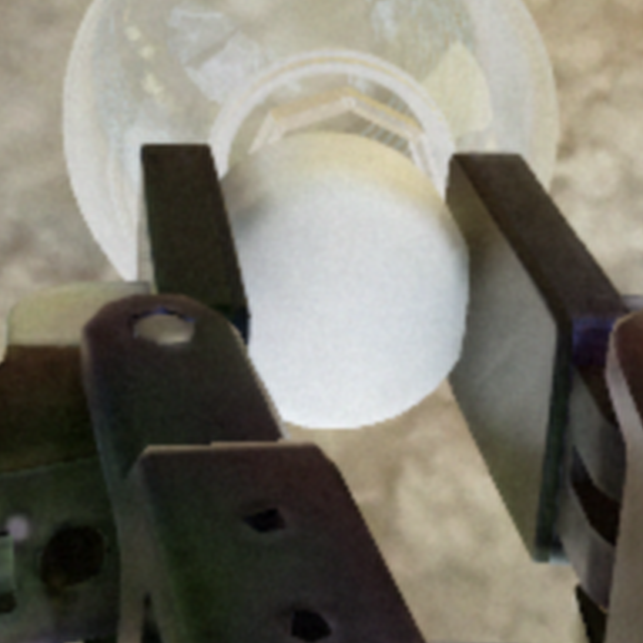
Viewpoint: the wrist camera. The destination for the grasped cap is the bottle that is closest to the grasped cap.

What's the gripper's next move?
Swing the grasped cap's tail end 5° to the left and 10° toward the top of the picture, pivoting on its leading end. Move the grasped cap 3 mm to the right and 5 mm toward the top of the picture. Then guide it straight on.
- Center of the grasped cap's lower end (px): (321,259)
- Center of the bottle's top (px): (344,202)
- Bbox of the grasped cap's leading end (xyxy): [186, 131, 456, 384]
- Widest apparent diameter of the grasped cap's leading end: 271 px
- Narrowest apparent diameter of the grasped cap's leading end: 250 px
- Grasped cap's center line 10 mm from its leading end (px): (338,303)
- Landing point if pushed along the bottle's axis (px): (316,246)
